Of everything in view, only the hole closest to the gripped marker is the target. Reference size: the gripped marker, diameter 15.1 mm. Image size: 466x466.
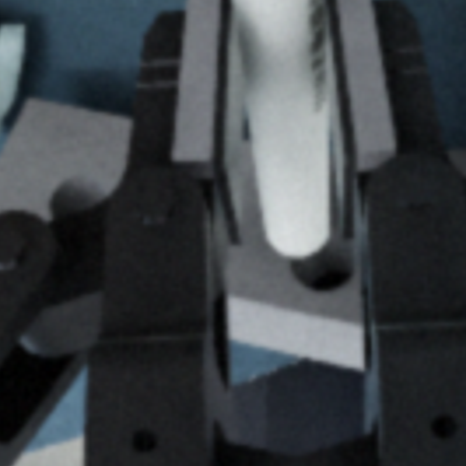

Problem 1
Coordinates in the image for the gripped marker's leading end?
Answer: (297, 229)

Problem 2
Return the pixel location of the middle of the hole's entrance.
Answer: (323, 259)

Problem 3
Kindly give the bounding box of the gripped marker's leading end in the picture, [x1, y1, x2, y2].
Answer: [265, 201, 329, 257]

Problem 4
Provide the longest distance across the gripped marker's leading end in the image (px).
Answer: 64

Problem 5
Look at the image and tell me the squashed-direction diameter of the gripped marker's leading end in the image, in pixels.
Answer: 56

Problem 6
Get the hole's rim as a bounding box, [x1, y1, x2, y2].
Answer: [289, 227, 357, 291]

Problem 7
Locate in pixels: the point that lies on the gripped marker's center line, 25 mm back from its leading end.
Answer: (293, 176)

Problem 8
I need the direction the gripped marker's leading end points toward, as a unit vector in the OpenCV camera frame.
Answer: [0.03, 0.65, 0.76]

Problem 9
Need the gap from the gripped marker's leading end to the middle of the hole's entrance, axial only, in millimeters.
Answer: 9.7

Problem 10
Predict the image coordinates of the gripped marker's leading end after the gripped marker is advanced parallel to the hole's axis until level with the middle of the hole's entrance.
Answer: (303, 244)

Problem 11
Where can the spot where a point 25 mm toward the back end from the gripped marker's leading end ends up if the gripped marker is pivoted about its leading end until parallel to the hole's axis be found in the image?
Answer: (281, 182)

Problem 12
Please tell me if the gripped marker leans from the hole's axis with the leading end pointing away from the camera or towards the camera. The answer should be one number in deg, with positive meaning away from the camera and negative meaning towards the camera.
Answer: -1.5

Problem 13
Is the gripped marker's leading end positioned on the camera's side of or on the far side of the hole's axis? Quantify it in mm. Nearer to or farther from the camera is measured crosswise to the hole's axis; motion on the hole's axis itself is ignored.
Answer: 5.5 mm to the far side

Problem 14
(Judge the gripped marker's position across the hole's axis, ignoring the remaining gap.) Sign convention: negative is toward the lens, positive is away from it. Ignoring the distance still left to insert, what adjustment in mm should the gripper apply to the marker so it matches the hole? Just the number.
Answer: -5.5

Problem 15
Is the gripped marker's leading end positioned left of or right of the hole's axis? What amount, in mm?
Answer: 3.7 mm left

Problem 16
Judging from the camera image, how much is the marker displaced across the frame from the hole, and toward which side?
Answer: 3.7 mm toward the left
